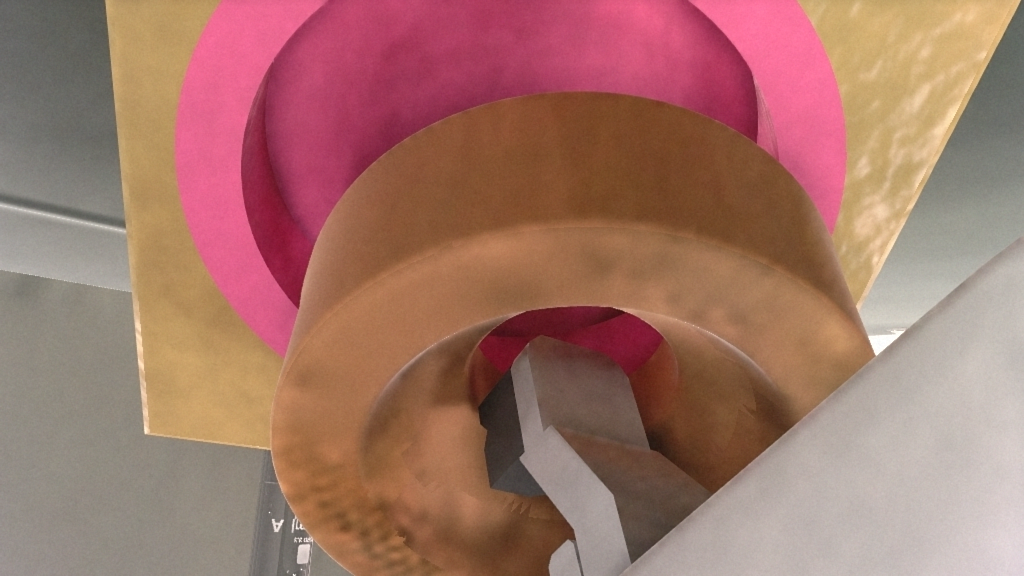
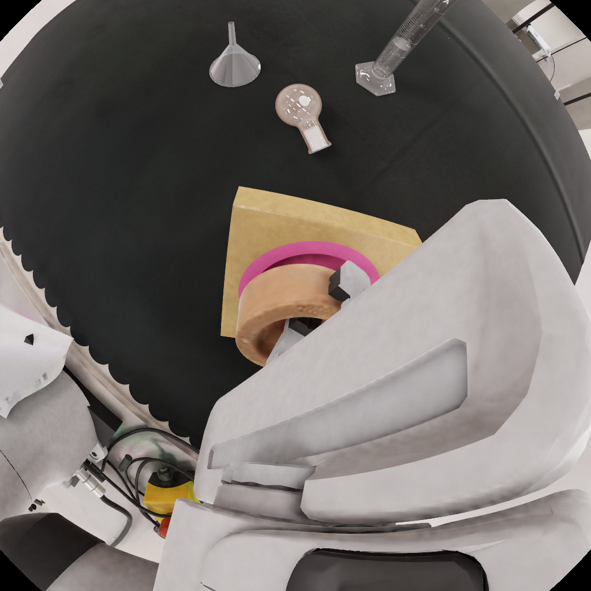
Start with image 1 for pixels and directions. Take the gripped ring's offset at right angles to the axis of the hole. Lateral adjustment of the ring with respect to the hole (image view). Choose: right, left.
Left

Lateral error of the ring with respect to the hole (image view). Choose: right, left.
Right

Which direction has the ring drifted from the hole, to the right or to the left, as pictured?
It has drifted to the right.

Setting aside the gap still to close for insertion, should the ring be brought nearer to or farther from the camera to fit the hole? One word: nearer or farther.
nearer

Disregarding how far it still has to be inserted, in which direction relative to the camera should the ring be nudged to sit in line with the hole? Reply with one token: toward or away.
toward
